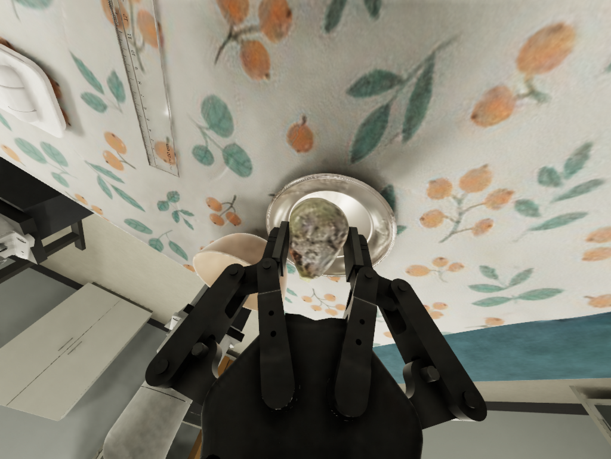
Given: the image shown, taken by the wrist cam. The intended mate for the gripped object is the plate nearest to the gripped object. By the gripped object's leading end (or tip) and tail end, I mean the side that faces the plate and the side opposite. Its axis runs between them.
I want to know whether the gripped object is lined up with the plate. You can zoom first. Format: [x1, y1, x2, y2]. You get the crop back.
[160, 0, 510, 350]
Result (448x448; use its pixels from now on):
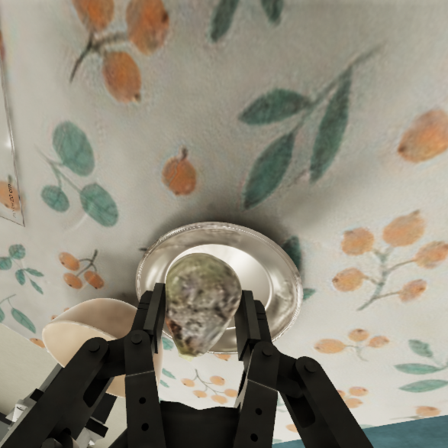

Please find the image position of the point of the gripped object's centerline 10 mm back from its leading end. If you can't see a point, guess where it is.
(200, 318)

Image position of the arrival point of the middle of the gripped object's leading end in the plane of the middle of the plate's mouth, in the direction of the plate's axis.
(209, 273)

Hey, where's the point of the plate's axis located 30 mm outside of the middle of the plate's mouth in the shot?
(208, 327)

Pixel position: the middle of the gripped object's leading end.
(200, 307)

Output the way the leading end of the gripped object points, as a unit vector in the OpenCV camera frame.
[0.06, -0.61, 0.79]

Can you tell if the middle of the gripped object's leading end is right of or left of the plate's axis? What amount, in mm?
left, 8.3 mm

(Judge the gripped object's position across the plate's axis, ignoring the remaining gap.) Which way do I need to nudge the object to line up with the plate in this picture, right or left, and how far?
Right, 8.3 mm

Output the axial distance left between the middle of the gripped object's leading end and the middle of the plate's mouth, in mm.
41.5 mm

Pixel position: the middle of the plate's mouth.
(213, 302)

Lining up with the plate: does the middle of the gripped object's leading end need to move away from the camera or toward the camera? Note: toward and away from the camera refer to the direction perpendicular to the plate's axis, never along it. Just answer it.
away

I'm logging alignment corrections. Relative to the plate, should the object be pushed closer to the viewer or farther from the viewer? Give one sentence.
It should be pushed farther from the viewer.

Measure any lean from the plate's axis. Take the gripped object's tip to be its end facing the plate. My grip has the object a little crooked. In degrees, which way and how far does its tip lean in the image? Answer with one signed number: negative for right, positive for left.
8.3°

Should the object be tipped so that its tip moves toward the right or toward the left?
Its tip should move toward the right.
